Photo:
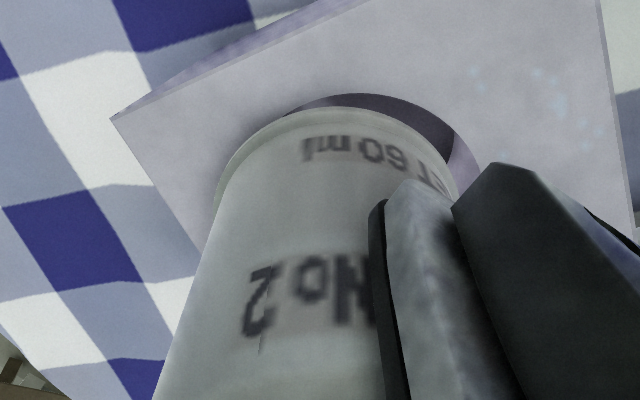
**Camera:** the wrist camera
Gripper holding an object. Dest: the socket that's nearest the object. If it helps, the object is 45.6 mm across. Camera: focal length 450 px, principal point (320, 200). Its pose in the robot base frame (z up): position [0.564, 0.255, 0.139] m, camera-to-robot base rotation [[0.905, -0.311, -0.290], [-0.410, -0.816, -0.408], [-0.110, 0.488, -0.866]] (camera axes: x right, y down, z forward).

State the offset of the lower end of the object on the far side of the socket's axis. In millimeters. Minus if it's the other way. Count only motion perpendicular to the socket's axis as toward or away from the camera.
0.4

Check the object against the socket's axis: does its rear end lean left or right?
right

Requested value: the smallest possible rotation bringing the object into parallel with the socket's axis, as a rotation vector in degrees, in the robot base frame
[-2, -5, 0]

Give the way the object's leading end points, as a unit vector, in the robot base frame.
[-0.08, 0.04, -1.00]
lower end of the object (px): (335, 222)
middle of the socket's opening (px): (357, 213)
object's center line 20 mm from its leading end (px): (337, 293)
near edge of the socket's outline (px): (372, 93)
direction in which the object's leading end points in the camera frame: [0.02, -0.50, 0.87]
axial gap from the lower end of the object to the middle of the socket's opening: 3.3 mm
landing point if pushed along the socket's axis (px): (337, 213)
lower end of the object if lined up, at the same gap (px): (357, 222)
